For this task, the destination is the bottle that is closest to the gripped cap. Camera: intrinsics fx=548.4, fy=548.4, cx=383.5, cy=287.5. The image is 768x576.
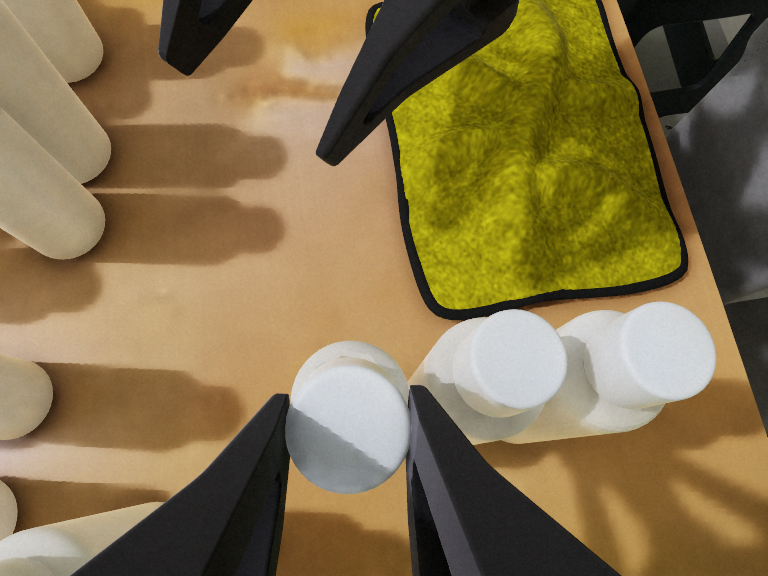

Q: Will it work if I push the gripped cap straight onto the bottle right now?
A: No. Tilt the gripped cap's upper end 13 degrees up in the image, pivoting on its bottom. Shift the gripped cap 6.2 mm up in the image. Then guide it straight on.

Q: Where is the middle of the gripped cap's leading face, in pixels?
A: (349, 411)

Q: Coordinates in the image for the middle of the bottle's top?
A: (349, 388)

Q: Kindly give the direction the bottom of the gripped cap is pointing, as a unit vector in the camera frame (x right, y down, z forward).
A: [-0.05, 0.06, 1.00]

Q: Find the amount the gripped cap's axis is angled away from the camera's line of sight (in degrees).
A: 9 degrees

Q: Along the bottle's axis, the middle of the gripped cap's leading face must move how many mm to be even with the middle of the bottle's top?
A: Unclear when looking along the axis: roughly 5 to 20 mm. A side view would help.

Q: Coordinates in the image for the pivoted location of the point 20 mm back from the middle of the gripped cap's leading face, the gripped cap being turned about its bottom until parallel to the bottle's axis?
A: (348, 405)

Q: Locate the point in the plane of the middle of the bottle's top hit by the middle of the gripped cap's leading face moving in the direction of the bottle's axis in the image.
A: (350, 413)

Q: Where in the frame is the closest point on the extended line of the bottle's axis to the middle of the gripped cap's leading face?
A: (349, 384)
